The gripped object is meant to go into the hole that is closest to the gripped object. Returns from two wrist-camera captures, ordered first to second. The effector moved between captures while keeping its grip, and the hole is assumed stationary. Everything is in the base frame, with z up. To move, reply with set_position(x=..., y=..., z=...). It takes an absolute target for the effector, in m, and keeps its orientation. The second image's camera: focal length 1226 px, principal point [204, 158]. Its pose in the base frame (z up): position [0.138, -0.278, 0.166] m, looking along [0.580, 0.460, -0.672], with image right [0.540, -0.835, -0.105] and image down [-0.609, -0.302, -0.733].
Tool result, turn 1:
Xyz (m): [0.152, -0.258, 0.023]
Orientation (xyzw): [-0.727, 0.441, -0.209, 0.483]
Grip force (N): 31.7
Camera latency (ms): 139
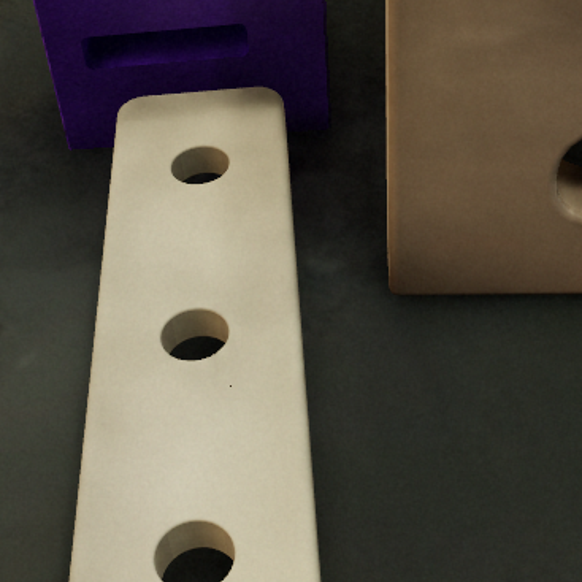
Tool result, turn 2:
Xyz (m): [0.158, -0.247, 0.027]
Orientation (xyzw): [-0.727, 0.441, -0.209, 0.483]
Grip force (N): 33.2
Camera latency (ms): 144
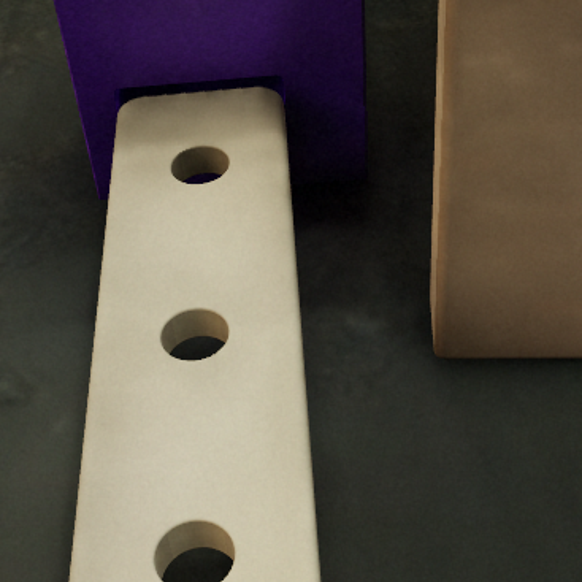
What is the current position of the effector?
[0.158, -0.247, 0.027]
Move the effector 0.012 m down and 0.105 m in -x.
set_position(x=0.053, y=-0.247, z=0.015)
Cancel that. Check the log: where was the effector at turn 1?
[0.152, -0.258, 0.023]
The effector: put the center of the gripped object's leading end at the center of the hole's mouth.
set_position(x=0.159, y=-0.246, z=0.027)
